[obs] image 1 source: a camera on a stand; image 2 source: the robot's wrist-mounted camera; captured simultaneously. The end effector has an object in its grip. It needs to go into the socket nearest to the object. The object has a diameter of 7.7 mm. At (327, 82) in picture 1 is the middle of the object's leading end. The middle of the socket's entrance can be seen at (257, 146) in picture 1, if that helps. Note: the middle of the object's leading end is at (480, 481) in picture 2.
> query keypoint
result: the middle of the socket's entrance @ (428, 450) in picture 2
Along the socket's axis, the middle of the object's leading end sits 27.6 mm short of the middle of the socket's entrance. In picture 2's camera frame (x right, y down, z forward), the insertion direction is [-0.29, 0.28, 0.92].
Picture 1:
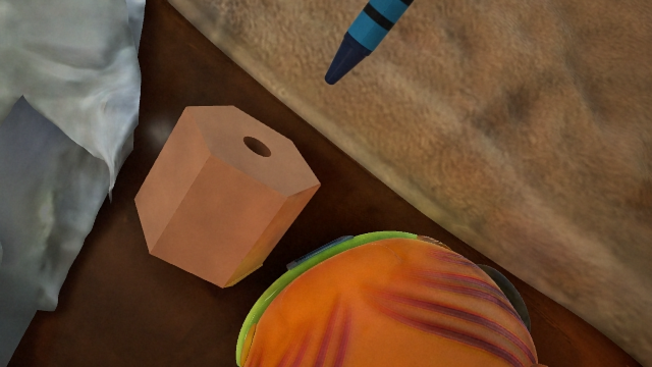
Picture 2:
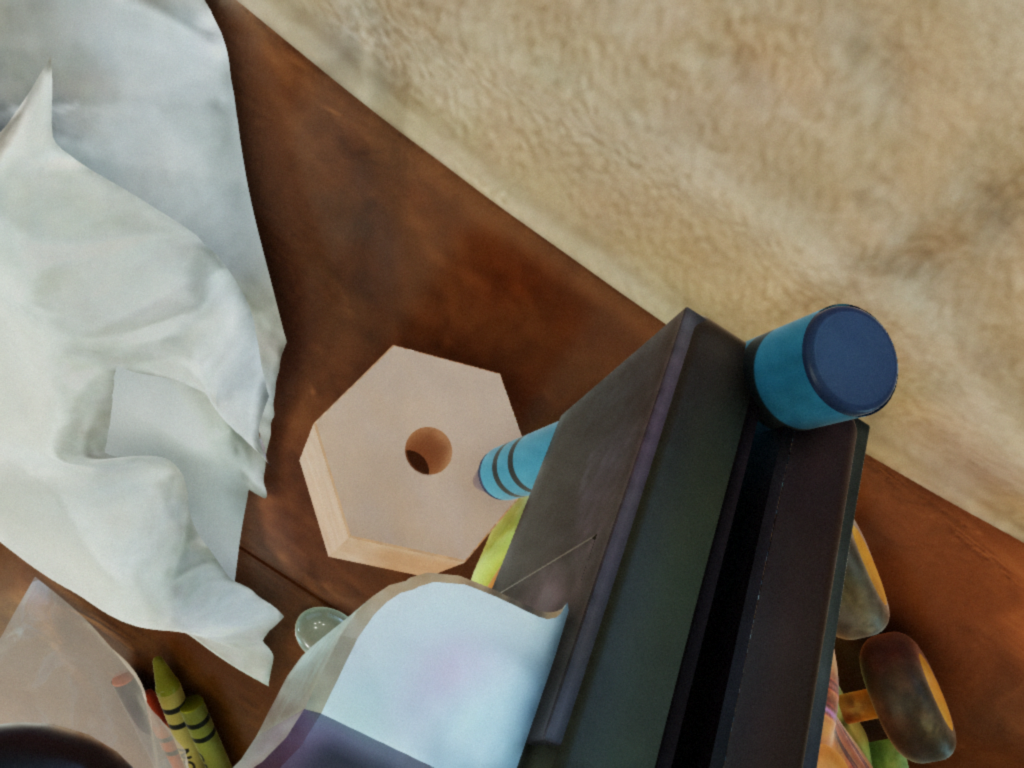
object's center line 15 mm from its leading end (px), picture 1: (367, 31)
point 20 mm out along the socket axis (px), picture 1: (296, 87)
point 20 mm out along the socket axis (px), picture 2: (454, 425)
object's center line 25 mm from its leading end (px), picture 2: (537, 462)
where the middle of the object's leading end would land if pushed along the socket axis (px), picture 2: (440, 508)
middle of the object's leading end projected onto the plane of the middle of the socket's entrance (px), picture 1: (268, 170)
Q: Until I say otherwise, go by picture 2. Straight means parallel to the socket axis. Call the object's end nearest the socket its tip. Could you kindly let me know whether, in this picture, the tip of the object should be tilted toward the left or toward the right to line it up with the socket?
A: The tip should be tilted toward the right.
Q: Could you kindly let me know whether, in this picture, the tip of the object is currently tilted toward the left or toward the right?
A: The tip is tilted toward the left.
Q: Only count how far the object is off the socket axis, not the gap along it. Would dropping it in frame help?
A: No
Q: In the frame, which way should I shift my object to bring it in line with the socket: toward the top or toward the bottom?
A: top
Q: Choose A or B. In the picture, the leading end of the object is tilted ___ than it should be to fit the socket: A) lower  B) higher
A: B
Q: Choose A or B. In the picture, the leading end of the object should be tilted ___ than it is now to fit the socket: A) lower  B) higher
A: A
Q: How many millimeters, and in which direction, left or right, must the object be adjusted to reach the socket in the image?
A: 3 mm, left
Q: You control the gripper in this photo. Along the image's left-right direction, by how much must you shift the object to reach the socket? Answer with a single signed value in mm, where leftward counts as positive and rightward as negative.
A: +3 mm
